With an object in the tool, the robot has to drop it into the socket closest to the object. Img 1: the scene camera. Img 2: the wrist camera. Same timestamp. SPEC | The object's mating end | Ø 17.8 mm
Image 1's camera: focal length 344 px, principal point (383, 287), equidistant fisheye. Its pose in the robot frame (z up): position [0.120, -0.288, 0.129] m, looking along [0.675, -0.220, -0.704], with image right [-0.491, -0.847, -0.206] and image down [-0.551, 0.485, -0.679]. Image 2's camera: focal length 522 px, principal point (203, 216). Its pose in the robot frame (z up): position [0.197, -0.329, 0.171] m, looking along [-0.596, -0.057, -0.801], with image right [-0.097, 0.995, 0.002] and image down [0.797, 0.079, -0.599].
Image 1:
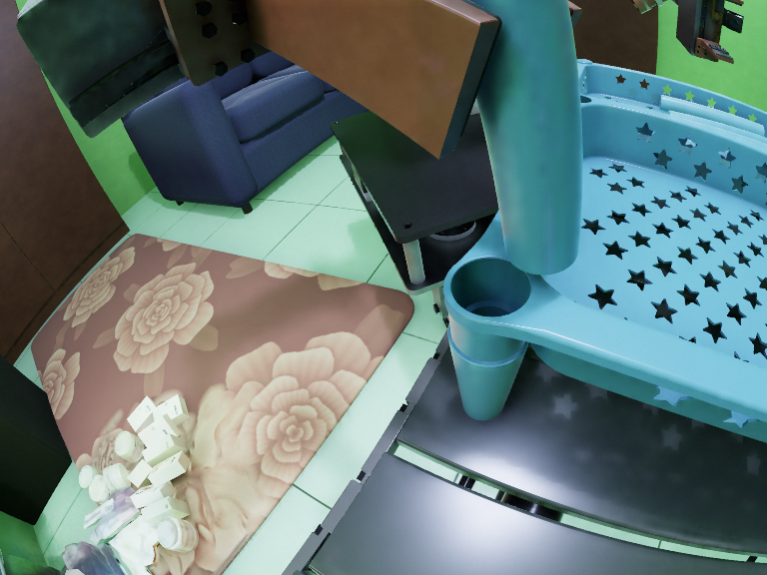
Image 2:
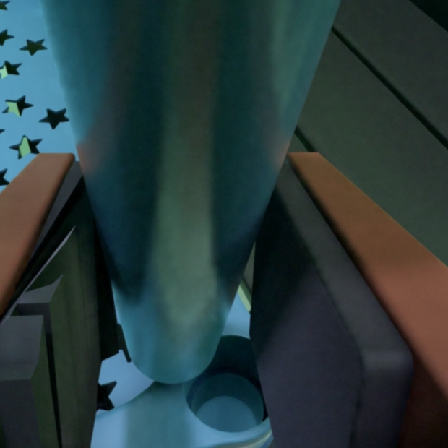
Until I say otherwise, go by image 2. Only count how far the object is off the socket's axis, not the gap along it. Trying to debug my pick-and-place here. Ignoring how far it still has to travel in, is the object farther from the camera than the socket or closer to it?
Farther
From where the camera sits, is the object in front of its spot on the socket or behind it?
behind
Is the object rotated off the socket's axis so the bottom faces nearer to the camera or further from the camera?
further
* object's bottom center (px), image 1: (542, 251)
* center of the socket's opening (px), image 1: (491, 283)
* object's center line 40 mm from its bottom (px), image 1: (525, 78)
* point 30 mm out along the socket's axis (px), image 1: (490, 170)
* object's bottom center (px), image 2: (172, 339)
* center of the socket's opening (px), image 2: (231, 380)
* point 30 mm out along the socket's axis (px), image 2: (239, 312)
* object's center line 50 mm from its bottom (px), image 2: (178, 203)
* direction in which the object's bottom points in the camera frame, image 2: [-0.07, 0.51, 0.86]
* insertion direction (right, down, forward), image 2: [0.00, 0.60, 0.80]
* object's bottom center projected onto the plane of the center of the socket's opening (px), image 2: (173, 352)
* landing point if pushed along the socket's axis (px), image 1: (539, 270)
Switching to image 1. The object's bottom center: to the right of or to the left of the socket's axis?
right
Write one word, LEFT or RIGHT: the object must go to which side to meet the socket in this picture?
LEFT
